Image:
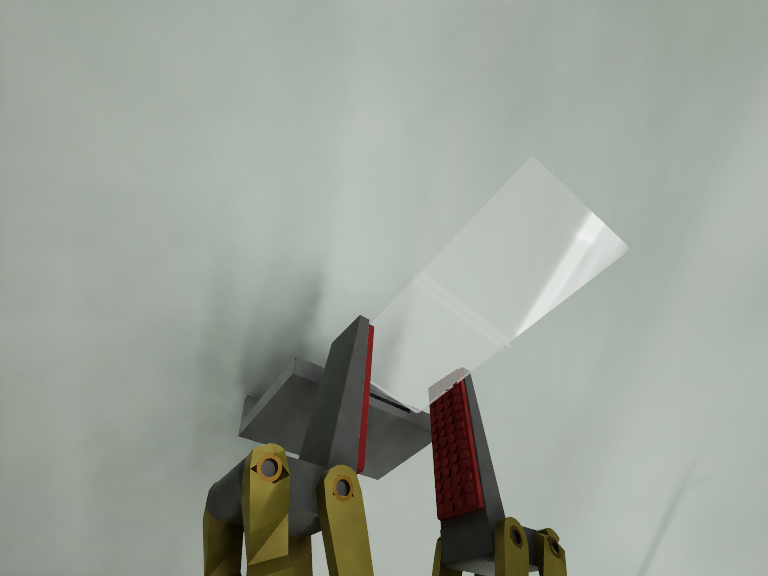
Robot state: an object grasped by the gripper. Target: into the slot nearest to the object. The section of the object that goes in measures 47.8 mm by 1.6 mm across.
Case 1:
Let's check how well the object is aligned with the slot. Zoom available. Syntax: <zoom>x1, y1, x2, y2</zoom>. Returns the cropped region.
<zoom>230, 20, 670, 460</zoom>
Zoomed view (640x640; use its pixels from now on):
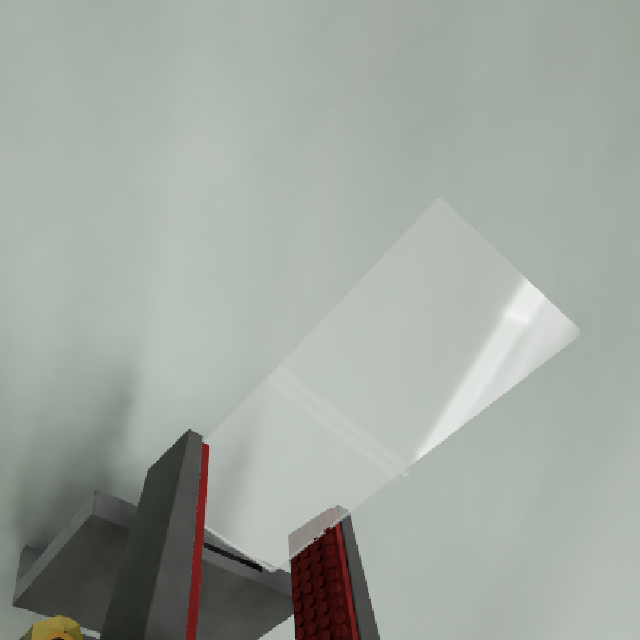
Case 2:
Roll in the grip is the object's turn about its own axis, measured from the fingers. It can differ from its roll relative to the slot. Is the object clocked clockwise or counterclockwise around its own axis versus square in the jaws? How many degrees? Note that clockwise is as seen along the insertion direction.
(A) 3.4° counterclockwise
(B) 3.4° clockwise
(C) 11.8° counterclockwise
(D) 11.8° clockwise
D
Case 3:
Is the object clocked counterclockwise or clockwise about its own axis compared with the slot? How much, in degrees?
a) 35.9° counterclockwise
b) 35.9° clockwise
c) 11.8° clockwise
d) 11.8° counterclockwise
c
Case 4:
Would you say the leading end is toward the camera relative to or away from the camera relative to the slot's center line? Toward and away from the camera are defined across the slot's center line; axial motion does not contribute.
toward
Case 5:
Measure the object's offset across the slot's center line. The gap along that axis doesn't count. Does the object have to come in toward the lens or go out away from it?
out
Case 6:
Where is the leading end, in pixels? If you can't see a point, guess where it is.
(215, 533)
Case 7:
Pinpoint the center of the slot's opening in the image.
(205, 545)
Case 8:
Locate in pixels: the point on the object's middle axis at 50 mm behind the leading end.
(324, 437)
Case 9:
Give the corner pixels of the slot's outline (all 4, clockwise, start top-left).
(142, 515), (261, 566), (262, 572), (141, 521)
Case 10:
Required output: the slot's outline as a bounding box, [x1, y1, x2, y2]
[141, 515, 262, 572]
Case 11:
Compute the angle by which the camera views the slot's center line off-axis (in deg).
49.9°
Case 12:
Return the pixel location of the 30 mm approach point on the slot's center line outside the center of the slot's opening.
(263, 493)
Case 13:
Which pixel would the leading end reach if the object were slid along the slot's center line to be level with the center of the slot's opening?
(202, 546)
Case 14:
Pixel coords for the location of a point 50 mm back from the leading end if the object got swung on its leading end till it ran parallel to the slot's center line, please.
(323, 436)
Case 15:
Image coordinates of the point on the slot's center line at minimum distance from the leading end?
(219, 533)
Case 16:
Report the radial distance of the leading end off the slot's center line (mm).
1.6 mm
